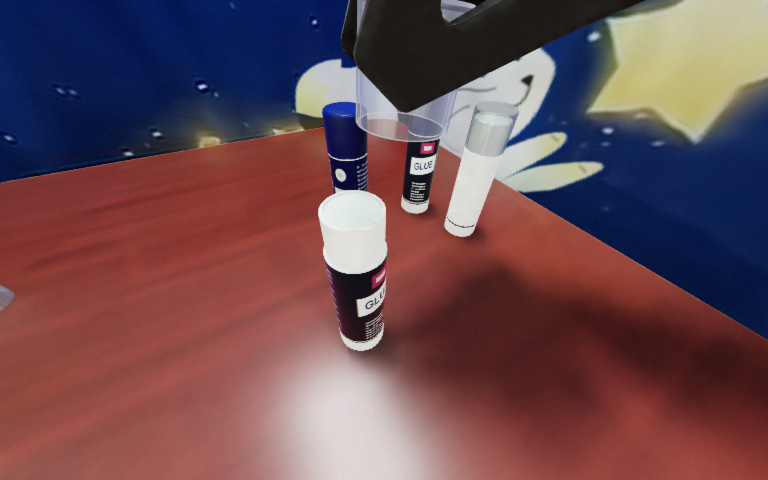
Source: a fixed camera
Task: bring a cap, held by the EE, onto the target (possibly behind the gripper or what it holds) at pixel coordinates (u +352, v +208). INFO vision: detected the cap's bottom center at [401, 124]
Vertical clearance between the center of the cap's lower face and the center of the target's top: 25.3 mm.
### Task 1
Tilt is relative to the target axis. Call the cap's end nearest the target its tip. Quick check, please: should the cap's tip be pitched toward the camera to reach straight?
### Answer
No
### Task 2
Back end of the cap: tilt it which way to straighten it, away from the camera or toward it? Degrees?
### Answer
Toward the camera, 3°
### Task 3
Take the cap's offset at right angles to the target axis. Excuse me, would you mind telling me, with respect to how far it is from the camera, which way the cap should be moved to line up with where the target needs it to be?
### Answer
Nearer the camera
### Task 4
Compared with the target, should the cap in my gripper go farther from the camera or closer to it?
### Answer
It should go closer to the camera.
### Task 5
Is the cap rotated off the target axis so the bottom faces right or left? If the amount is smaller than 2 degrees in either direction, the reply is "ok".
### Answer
left
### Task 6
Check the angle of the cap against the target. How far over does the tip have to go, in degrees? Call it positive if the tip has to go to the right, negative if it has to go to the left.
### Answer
+4°
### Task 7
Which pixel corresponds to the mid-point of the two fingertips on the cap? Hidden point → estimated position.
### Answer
[366, 78]
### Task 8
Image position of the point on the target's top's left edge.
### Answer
[318, 208]
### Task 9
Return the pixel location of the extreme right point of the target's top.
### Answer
[386, 208]
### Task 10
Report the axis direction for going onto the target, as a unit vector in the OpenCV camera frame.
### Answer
[-0.03, 0.71, 0.70]
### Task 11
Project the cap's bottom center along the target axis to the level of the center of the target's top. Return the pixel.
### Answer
[395, 200]
